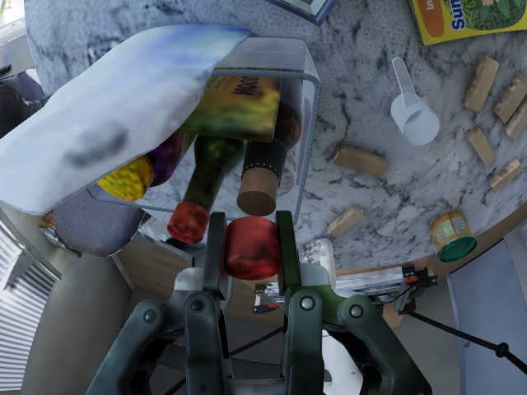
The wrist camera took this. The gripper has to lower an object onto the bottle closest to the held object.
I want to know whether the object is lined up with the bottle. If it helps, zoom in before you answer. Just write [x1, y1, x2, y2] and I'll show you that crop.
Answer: [170, 130, 320, 280]
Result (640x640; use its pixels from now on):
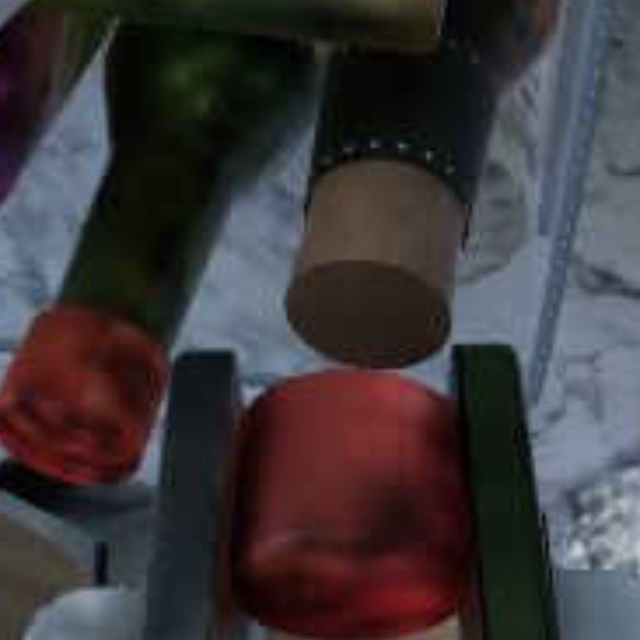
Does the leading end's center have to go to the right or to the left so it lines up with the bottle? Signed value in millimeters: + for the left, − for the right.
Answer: 0.6
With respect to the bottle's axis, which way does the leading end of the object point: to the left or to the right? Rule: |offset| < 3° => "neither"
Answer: Left
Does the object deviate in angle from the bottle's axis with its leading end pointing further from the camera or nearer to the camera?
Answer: Further
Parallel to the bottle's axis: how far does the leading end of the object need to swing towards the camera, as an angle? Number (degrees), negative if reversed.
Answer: 2.5
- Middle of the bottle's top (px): (367, 318)
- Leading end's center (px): (350, 437)
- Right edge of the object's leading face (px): (461, 443)
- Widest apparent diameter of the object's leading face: 225 px
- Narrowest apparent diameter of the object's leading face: 131 px
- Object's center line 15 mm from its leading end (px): (351, 554)
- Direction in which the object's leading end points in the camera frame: [-0.04, -0.73, 0.69]
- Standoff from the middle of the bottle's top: 17.6 mm
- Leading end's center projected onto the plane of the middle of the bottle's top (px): (372, 319)
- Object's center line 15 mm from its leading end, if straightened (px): (328, 554)
